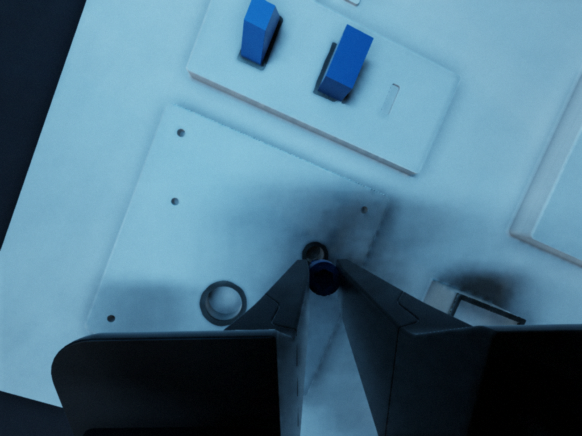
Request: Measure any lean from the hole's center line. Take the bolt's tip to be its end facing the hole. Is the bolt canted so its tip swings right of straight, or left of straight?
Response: Right

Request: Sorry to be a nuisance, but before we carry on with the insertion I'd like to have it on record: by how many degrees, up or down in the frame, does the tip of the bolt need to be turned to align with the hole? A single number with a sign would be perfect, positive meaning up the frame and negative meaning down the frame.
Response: +8°

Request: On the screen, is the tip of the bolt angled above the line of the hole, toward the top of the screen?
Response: No

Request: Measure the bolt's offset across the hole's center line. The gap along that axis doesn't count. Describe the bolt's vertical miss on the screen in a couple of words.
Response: Too far down

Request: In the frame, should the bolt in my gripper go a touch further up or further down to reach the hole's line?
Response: up

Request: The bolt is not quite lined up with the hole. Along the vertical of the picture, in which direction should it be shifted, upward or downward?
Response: Upward
